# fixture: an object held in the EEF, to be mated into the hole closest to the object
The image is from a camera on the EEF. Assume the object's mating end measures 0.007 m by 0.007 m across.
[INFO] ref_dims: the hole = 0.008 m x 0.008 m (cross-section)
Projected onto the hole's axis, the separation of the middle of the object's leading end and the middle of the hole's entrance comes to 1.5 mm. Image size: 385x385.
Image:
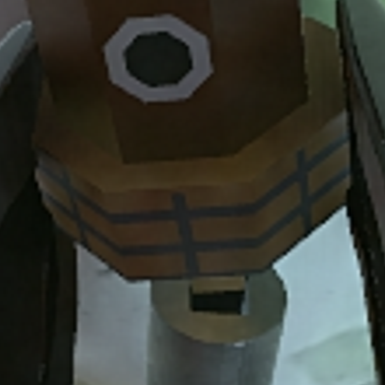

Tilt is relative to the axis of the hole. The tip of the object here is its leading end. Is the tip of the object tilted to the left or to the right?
The tip is tilted to the right.
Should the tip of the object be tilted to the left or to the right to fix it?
The tip should be tilted to the left.
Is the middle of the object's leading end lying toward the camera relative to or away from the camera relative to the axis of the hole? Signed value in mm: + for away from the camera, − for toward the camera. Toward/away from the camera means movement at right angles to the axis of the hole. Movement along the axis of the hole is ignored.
2.0
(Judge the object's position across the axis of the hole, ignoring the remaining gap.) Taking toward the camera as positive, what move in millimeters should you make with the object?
2.0 mm
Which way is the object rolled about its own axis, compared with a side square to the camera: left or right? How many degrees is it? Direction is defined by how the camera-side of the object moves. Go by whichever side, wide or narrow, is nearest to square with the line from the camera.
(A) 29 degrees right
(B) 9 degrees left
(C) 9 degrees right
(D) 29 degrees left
B
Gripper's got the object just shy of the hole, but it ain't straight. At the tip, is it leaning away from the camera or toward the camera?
Away
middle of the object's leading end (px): (219, 273)
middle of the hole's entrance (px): (219, 291)
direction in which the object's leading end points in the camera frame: [0.14, 0.75, 0.64]
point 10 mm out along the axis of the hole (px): (226, 238)
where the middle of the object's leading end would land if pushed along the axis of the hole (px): (218, 281)
